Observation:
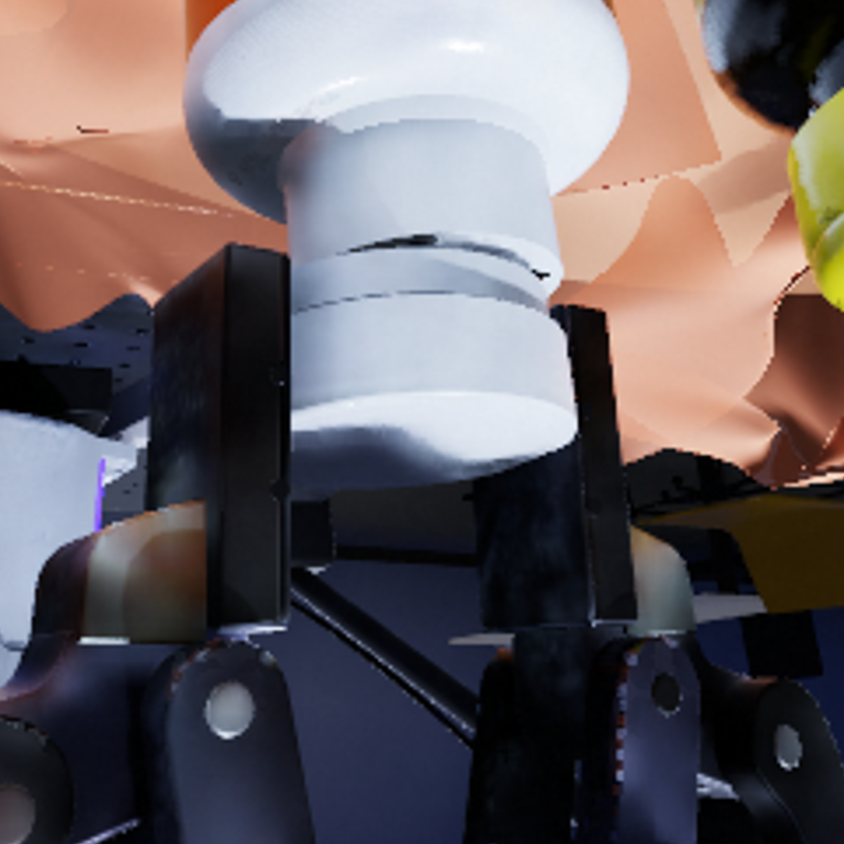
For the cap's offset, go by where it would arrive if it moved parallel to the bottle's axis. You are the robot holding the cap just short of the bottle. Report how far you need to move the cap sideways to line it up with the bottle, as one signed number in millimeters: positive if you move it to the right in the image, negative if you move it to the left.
+4.3 mm
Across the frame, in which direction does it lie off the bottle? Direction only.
left
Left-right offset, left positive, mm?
4.3 mm
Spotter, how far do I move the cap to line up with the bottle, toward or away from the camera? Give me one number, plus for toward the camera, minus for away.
+1.7 mm
